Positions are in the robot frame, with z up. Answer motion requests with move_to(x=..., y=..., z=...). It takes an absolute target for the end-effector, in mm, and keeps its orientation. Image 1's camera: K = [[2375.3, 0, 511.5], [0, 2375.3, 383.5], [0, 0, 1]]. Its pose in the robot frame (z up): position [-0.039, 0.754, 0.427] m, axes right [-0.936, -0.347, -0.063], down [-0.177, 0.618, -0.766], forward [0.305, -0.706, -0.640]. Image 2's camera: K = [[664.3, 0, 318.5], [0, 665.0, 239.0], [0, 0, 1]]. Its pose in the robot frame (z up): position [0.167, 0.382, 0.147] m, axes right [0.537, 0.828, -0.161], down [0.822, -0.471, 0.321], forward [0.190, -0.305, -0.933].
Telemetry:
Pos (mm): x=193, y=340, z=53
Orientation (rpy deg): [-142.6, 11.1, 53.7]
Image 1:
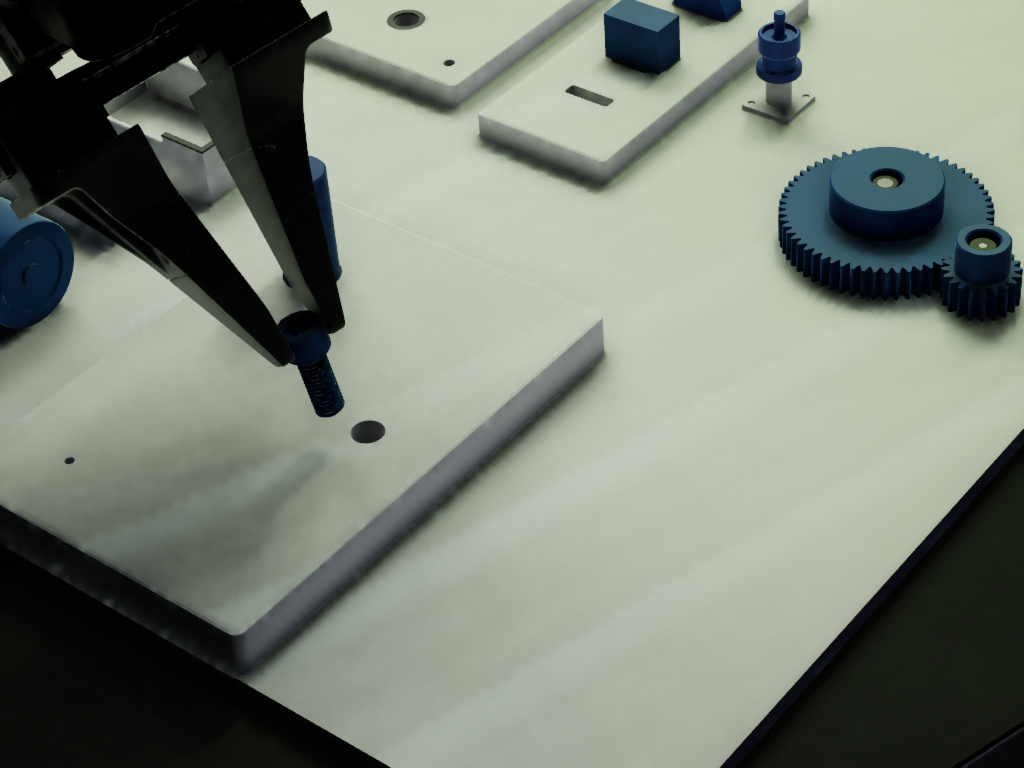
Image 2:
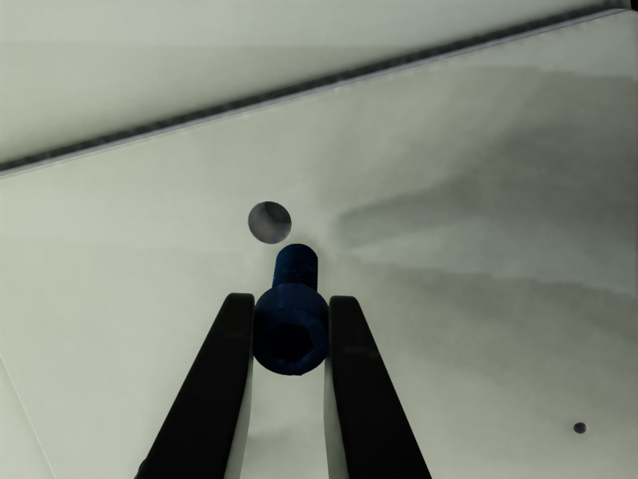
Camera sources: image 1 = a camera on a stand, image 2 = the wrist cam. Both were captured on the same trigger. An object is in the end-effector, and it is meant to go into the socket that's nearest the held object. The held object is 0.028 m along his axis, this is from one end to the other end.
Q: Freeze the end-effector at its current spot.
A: move_to(x=193, y=340, z=53)
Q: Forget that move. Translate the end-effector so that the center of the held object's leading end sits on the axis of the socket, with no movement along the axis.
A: move_to(x=185, y=336, z=53)
